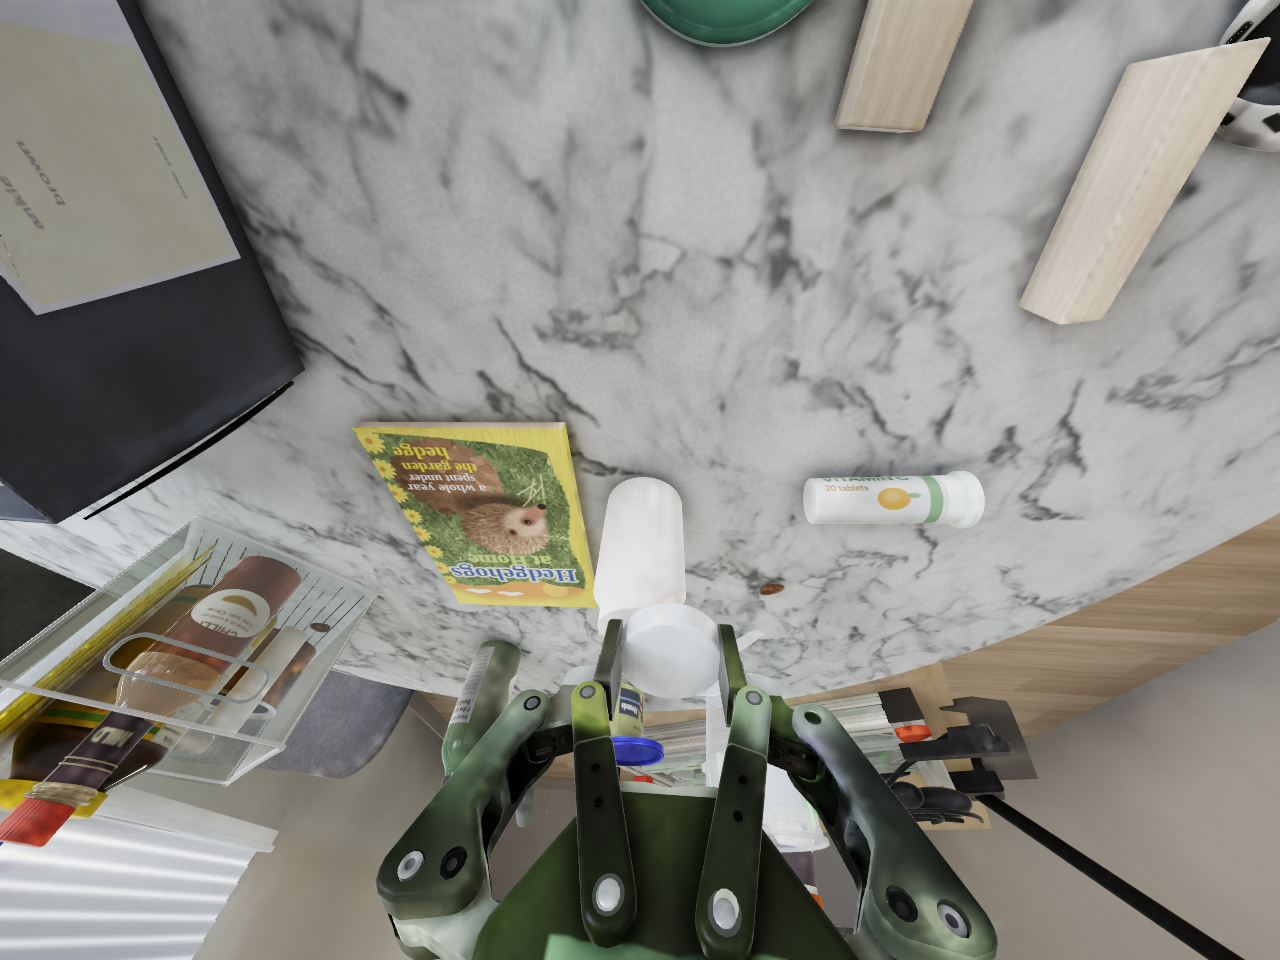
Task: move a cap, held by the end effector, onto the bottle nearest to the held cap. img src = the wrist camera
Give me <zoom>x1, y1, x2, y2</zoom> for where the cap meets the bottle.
<zoom>510, 470, 790, 750</zoom>
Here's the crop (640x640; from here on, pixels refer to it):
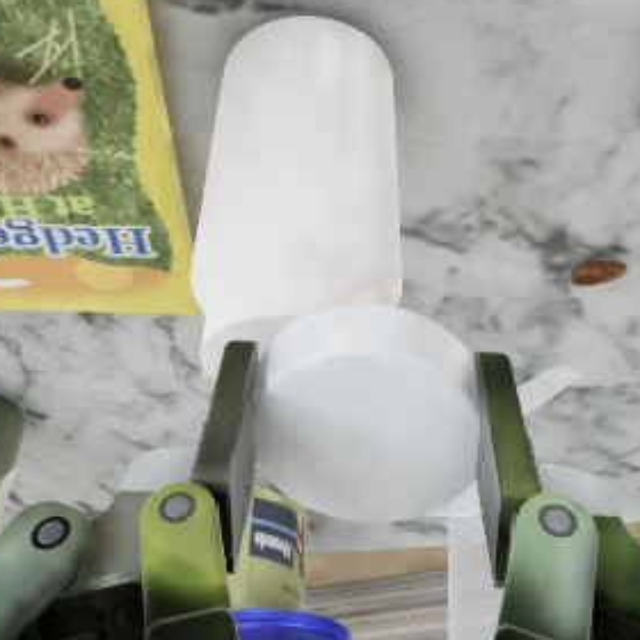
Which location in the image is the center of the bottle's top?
(291, 365)
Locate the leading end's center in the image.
(367, 390)
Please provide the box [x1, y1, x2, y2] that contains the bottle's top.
[199, 315, 382, 408]
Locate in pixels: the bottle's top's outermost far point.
(292, 408)
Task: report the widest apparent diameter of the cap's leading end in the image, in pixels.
225 px
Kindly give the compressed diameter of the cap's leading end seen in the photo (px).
166 px
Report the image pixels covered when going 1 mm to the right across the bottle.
4.4
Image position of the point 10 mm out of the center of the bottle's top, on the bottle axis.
(288, 408)
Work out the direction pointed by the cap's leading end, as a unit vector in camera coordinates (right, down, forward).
[0.08, -0.41, 0.91]
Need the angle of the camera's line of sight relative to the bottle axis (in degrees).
62.2°
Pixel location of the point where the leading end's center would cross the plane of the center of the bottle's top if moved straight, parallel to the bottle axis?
(366, 348)
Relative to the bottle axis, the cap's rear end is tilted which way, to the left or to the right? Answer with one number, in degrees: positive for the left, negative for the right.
1.5
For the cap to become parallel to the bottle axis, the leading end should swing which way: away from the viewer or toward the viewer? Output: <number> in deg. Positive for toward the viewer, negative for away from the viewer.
16.6
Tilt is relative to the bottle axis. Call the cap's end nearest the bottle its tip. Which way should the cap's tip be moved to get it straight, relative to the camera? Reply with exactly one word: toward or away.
toward
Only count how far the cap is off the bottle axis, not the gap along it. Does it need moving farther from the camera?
Yes.
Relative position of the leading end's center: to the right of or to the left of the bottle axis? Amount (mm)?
right, 16.6 mm
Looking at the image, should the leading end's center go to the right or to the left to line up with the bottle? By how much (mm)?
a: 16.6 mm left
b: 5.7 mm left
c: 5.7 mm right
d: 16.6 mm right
a
